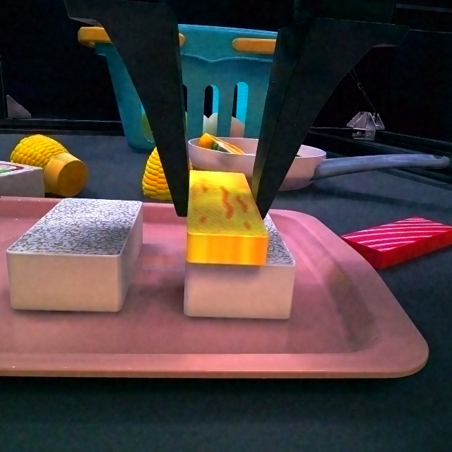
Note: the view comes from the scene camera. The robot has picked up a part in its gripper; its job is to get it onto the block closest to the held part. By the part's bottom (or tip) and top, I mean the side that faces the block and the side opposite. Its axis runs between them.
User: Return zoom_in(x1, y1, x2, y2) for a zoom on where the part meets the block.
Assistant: zoom_in(70, 140, 330, 400)
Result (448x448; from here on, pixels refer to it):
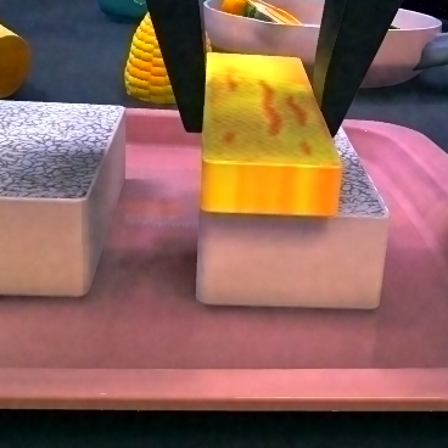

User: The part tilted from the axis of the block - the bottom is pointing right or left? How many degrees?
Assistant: 1° left

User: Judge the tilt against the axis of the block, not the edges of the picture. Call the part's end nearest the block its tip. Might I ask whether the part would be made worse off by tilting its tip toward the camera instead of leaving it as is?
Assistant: No

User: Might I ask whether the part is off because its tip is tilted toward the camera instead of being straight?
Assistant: No

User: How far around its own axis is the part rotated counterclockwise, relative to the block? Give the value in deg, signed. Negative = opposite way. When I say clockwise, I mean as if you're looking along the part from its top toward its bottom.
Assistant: +1

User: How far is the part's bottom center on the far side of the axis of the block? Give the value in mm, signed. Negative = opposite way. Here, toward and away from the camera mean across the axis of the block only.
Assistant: -2.8

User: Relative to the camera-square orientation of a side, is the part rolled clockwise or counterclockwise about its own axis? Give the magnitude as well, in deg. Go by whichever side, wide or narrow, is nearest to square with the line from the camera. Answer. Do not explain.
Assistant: 5° counterclockwise

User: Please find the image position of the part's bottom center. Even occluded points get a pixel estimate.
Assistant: (258, 142)

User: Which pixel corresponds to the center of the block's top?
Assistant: (283, 153)

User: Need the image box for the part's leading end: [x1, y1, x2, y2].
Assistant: [198, 89, 339, 219]

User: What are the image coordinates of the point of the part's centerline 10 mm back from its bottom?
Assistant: (261, 100)

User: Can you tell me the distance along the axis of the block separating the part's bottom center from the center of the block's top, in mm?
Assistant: 3.1

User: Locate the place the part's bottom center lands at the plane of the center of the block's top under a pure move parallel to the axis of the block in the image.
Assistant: (257, 155)
